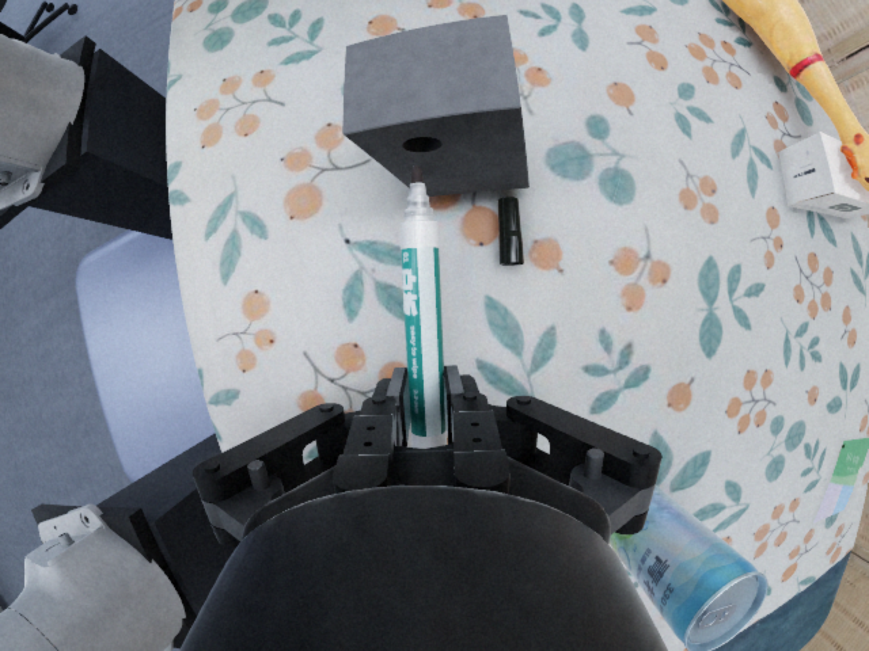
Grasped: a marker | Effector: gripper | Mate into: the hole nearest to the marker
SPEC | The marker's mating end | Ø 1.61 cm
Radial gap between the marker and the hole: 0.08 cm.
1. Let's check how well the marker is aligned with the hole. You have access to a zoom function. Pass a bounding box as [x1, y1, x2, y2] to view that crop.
[310, 90, 530, 310]
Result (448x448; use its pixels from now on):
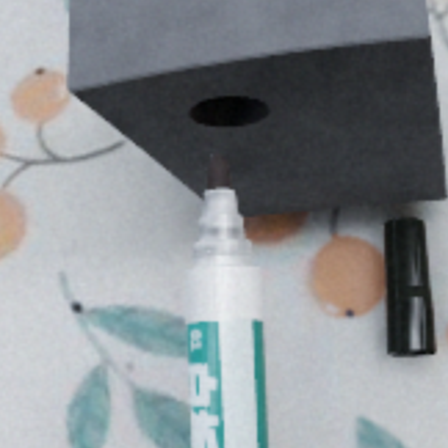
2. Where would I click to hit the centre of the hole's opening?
(229, 112)
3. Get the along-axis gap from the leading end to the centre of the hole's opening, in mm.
11 mm
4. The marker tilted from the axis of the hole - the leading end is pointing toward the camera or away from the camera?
Toward
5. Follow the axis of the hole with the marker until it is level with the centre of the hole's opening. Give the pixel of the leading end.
(216, 108)
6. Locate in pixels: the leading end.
(217, 154)
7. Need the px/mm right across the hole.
4.5
